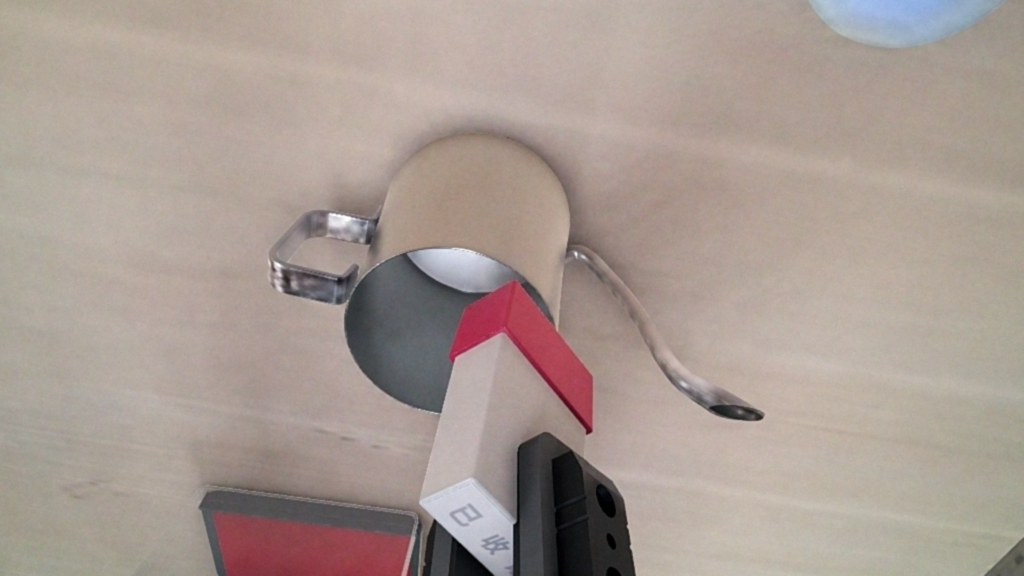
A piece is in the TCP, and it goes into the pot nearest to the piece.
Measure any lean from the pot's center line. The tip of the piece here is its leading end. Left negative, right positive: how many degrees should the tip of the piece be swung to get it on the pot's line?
-3°

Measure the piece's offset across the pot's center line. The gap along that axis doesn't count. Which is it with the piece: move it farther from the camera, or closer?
Move it farther from the camera, 9.4 mm.

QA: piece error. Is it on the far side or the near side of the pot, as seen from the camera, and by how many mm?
Near side, 9.4 mm

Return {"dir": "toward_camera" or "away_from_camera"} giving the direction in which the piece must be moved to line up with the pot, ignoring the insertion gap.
{"dir": "away_from_camera"}

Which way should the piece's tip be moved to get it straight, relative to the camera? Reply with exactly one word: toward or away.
toward

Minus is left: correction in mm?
-22.9 mm

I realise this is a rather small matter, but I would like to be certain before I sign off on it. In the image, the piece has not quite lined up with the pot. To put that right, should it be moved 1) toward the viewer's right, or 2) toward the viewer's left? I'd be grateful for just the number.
2

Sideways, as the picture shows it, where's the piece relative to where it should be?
Too far right

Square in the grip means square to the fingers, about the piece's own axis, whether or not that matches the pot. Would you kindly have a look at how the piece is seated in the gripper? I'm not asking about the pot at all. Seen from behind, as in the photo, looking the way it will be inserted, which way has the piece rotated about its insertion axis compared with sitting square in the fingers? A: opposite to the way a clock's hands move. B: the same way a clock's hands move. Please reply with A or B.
B

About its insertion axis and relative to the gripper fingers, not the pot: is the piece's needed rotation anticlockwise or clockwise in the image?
anticlockwise
